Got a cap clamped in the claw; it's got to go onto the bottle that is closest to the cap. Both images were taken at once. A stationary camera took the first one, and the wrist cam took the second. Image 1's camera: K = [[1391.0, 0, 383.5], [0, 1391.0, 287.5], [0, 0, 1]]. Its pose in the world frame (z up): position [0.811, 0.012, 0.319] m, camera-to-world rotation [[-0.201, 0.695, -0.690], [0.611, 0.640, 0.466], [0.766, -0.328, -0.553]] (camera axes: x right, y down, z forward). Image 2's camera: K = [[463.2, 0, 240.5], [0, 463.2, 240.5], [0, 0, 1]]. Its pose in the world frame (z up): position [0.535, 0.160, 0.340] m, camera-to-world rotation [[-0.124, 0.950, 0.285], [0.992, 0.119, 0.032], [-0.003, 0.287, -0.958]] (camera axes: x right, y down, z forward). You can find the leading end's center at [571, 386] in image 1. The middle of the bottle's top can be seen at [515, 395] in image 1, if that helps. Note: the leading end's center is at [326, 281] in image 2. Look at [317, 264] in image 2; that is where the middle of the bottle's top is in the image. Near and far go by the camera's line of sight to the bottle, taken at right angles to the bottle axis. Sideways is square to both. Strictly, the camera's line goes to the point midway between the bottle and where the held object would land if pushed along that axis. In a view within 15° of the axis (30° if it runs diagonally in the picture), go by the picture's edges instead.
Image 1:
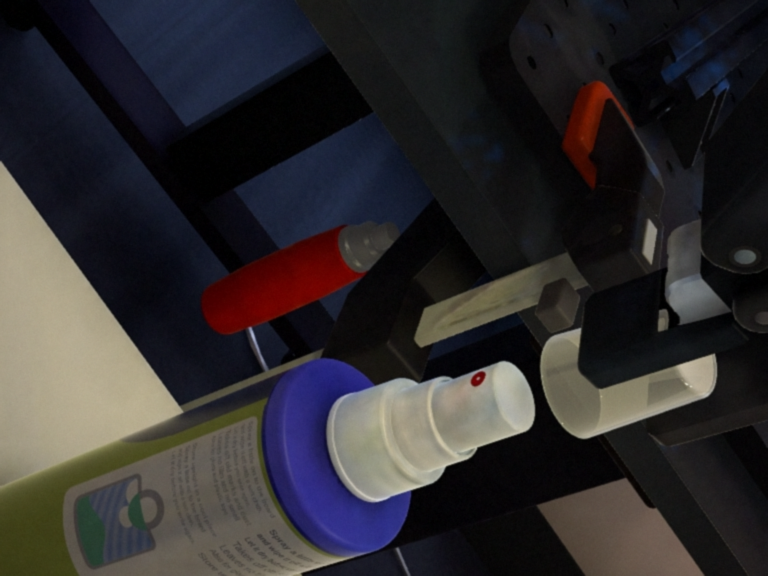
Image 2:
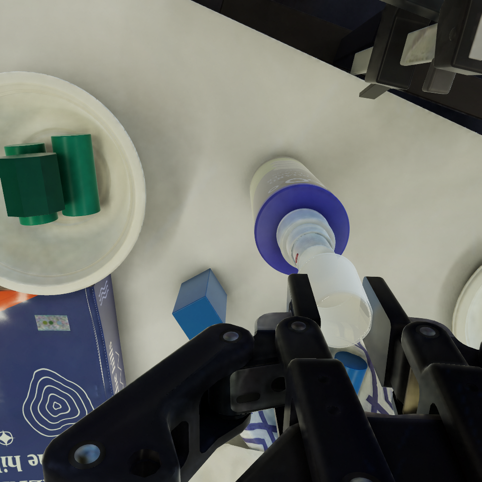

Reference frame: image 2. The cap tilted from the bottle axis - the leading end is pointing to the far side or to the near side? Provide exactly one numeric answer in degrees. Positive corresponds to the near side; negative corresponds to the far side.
1.9

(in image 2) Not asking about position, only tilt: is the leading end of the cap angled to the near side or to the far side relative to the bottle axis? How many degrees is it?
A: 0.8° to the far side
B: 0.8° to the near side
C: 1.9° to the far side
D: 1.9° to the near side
D

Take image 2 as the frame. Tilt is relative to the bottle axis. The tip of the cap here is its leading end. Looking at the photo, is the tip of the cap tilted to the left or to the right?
To the right.

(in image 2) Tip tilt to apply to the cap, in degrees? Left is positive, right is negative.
+2.2°
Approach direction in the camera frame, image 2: [0.00, -0.29, 0.96]

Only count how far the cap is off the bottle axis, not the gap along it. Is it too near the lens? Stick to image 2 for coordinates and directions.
No
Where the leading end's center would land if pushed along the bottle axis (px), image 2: [320, 268]
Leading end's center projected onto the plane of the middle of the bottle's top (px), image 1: [518, 404]
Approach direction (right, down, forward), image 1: [-0.77, 0.33, 0.55]
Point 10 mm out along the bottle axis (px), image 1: [551, 383]
